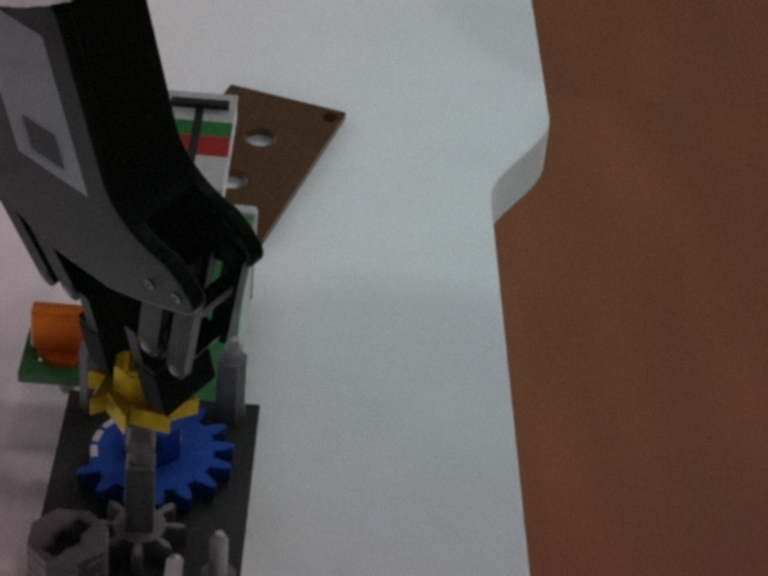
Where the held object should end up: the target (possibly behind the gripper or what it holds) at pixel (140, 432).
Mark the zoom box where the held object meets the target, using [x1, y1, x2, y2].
[70, 300, 260, 490]
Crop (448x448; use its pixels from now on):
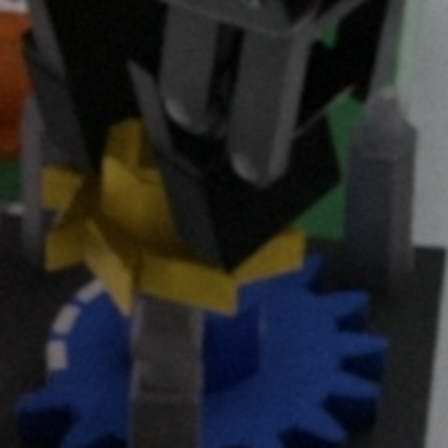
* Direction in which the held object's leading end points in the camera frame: [-0.12, 0.82, 0.56]
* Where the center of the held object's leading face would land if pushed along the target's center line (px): [170, 311]
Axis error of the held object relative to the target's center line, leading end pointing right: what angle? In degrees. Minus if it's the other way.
-2
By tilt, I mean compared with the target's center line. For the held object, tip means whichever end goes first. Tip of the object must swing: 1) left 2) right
2
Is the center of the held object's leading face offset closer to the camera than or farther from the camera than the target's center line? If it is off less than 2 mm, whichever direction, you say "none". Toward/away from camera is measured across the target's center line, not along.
none
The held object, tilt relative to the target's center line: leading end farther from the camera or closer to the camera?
Closer
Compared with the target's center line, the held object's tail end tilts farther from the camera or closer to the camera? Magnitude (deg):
3° farther
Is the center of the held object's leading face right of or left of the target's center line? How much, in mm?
0 mm
